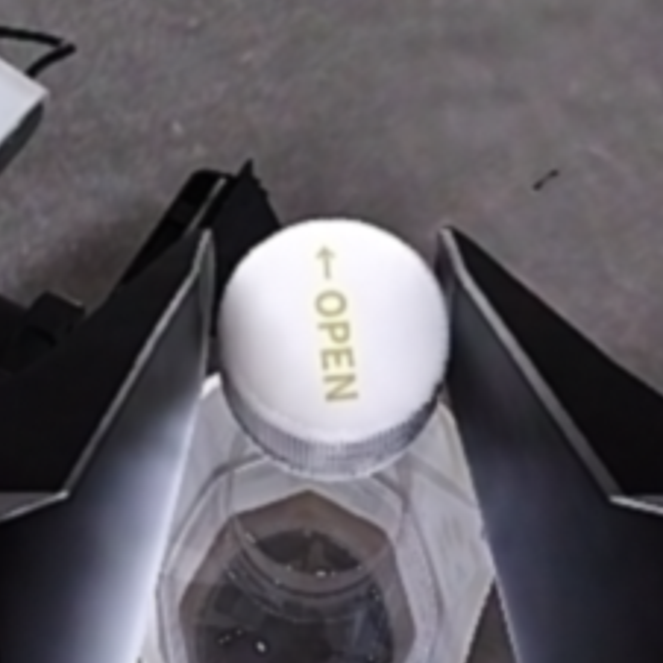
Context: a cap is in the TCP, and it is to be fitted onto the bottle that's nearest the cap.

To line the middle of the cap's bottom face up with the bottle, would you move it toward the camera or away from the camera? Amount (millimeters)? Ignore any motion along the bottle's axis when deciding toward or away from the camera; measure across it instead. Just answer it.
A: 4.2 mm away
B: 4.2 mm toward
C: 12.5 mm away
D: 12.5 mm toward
D

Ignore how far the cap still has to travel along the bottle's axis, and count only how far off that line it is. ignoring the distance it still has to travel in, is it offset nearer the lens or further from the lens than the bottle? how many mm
further from the lens, 12.5 mm

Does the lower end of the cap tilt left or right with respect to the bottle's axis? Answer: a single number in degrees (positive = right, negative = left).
0
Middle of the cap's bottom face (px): [331, 365]
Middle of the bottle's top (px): [321, 466]
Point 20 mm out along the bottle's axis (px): [327, 418]

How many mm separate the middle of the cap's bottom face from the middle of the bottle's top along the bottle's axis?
Can't tell exactly when looking along the axis: roughly 0 to 14 mm. A side view would help.
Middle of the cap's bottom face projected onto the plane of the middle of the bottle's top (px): [330, 371]
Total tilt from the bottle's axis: 1°
